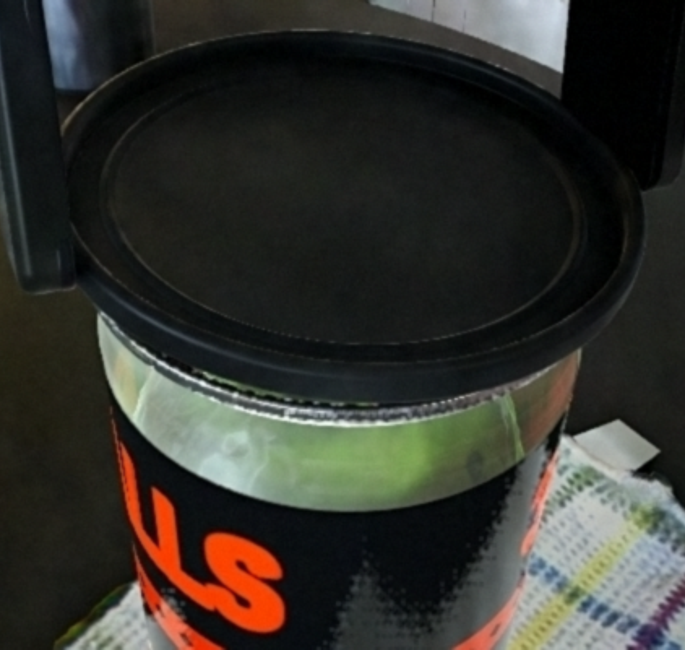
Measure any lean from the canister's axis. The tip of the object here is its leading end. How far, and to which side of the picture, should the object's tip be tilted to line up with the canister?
3° to the right
